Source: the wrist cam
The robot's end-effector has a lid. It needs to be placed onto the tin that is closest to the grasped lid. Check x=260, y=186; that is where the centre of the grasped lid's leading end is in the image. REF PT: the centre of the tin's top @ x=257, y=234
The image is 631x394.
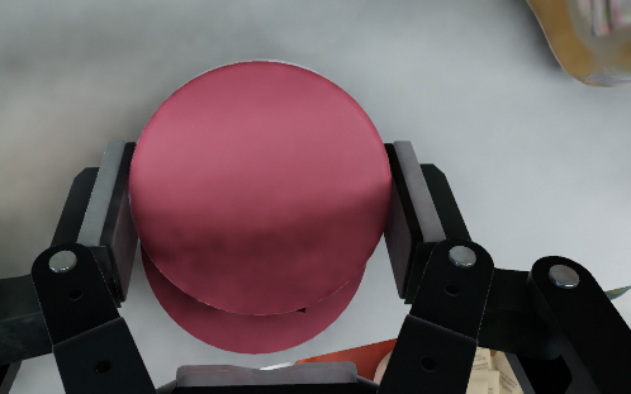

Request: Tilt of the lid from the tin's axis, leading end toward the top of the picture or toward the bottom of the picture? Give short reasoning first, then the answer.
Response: Leading end at x=260, y=186
10 mm back along its center line: x=260, y=197
If it were straight, that would be at x=264, y=183
The difference has a component of 13.9 px toward the bottom of the picture
At about 4.13 px/mm, that's 13.9 / 4.13 = 3.4 mm
Its rear end leans asin(3.4 / 10) = 20° that way, so its leading end points toward the top of the picture
Answer: Up

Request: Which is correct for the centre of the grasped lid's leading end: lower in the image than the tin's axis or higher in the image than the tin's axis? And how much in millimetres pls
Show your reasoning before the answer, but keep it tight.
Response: Leading end at x=260, y=186, tin at x=257, y=234
Gap along the axis ≈ 15.6 mm
Pushed straight on, it lands at x=255, y=190
Its miss has a component of 44.2 px toward the top of the picture
Scale that way ≈ 3.52 px/mm
Offset = 44.2 / 3.52 = 12.6 mm
Answer: Higher, 12.6 mm

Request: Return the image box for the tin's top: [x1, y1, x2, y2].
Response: [140, 121, 369, 354]

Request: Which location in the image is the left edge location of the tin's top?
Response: x=139, y=235

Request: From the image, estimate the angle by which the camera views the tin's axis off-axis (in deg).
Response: 6°

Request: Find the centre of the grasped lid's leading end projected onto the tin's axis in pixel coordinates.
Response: x=263, y=235
